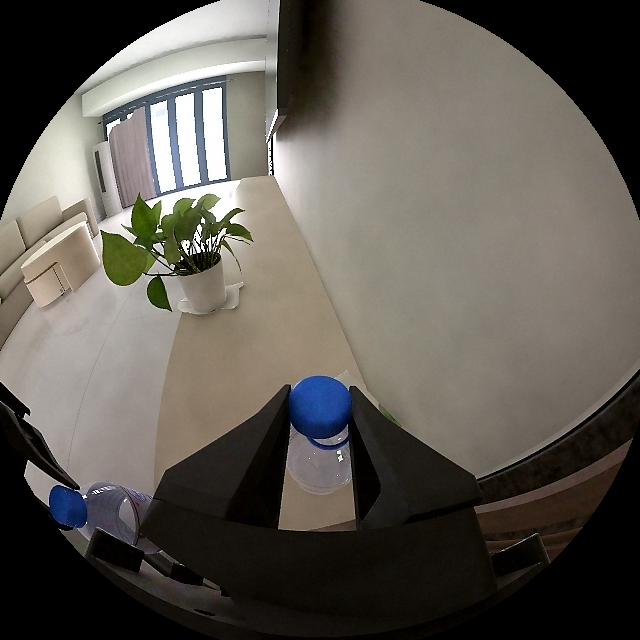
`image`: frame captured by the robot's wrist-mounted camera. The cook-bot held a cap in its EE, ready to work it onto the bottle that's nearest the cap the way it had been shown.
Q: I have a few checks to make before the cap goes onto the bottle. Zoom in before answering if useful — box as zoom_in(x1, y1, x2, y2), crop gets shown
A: zoom_in(250, 380, 390, 520)
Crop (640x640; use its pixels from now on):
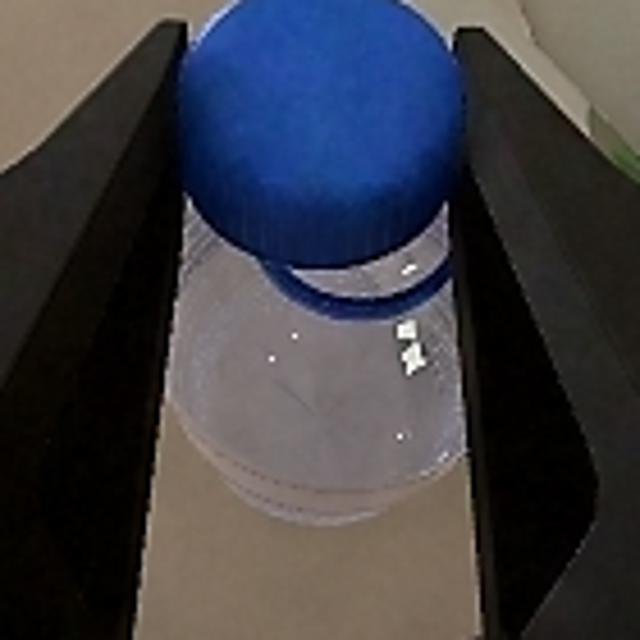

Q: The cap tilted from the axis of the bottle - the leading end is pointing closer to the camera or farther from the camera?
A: Closer

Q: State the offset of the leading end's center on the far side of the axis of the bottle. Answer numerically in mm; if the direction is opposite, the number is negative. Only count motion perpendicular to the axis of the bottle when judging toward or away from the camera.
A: -4.3

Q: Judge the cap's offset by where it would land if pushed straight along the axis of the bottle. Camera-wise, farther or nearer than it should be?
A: Nearer

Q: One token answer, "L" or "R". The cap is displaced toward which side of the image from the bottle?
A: L

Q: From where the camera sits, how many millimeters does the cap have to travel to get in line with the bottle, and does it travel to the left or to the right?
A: 5.8 mm, to the right

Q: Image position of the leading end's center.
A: (317, 151)

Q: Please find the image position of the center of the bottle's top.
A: (366, 174)

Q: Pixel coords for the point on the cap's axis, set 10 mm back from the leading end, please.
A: (320, 97)

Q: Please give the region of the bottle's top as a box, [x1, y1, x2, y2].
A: [261, 84, 470, 272]

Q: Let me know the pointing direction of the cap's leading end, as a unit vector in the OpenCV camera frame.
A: [-0.03, 0.83, 0.56]

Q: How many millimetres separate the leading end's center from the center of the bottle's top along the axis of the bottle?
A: 15.1 mm

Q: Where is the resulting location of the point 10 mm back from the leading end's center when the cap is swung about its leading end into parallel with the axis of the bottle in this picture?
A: (320, 111)

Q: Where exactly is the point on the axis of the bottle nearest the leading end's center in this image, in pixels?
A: (375, 122)

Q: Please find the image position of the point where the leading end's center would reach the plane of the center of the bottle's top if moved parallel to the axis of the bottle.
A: (314, 201)

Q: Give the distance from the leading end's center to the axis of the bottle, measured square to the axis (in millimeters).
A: 7.2
